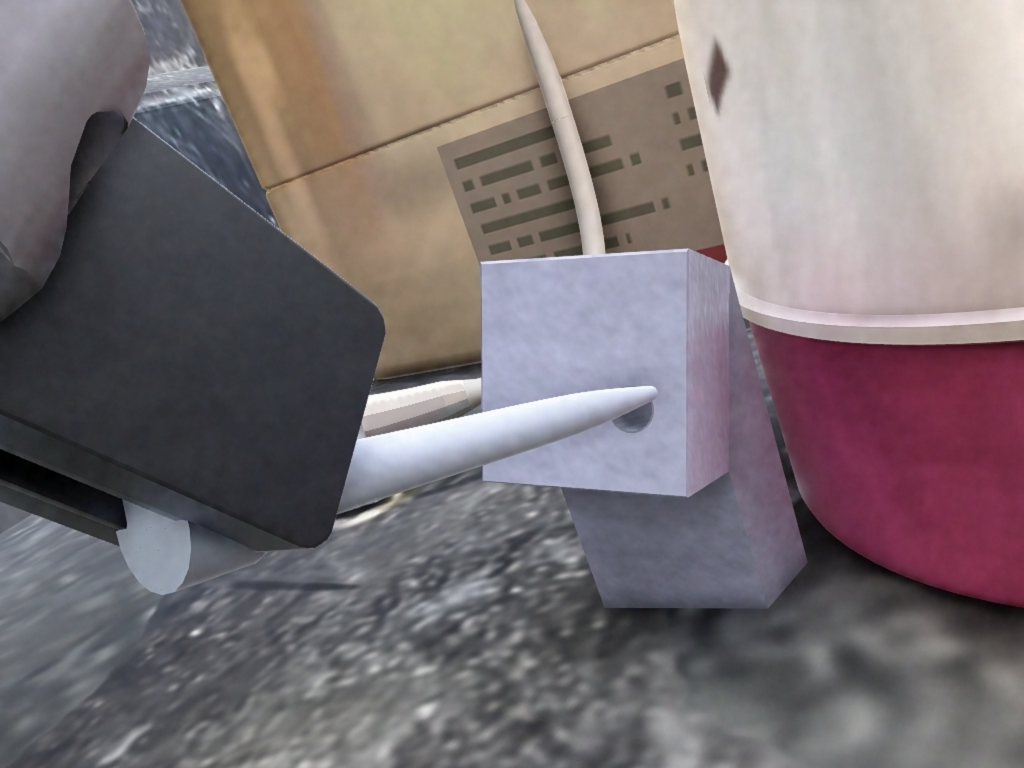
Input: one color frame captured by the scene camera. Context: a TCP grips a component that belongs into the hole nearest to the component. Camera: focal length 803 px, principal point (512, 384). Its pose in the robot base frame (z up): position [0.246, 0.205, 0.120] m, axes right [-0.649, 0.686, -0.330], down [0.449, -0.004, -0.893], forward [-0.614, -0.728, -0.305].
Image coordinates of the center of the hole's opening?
(630, 409)
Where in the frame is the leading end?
(651, 393)
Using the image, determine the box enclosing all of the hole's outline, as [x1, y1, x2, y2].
[610, 387, 652, 431]
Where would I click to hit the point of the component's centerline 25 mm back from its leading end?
(574, 413)
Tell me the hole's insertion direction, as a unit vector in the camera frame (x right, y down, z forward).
[0.45, -0.04, 0.89]
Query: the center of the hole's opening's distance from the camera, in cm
14.6 cm
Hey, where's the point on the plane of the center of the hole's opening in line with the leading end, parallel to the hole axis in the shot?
(668, 390)
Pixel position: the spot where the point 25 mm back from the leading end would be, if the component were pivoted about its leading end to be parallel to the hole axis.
(596, 402)
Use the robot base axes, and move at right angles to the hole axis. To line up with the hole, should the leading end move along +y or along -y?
-y
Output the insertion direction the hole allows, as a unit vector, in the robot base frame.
[-0.86, -0.34, -0.39]
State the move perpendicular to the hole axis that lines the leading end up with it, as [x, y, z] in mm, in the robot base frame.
[3.5, -6.5, -2.1]
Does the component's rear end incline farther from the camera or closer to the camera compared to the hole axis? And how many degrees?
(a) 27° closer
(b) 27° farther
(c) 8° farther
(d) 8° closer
c
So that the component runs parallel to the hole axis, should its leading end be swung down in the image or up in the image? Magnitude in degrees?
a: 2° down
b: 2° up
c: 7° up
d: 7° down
a
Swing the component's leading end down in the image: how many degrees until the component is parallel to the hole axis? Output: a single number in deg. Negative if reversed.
2
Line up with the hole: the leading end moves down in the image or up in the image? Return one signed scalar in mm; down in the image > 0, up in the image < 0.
2.1
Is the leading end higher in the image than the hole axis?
Yes
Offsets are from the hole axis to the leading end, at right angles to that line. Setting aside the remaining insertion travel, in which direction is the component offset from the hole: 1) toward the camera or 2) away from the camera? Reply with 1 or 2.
1
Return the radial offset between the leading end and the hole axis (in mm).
7.7
